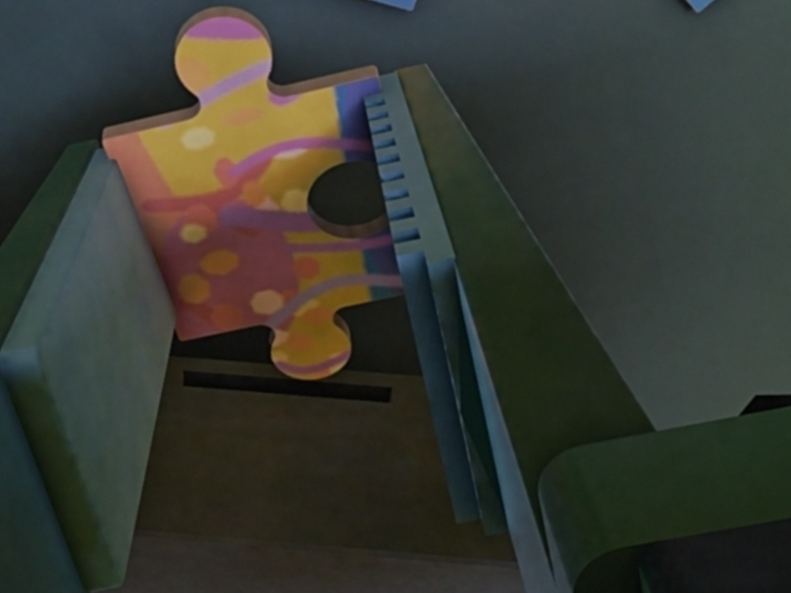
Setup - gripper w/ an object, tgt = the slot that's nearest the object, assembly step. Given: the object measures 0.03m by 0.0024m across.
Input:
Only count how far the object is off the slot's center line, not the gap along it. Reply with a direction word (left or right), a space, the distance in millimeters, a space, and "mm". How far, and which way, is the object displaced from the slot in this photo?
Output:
right 4 mm

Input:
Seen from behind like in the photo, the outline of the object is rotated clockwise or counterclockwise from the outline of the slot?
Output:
counterclockwise

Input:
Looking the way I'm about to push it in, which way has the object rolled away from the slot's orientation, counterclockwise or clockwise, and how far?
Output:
Counterclockwise, 6.2°.

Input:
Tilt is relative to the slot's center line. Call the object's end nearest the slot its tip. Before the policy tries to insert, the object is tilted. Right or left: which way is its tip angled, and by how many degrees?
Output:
Right, 16.7 degrees

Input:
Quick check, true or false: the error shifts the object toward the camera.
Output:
True
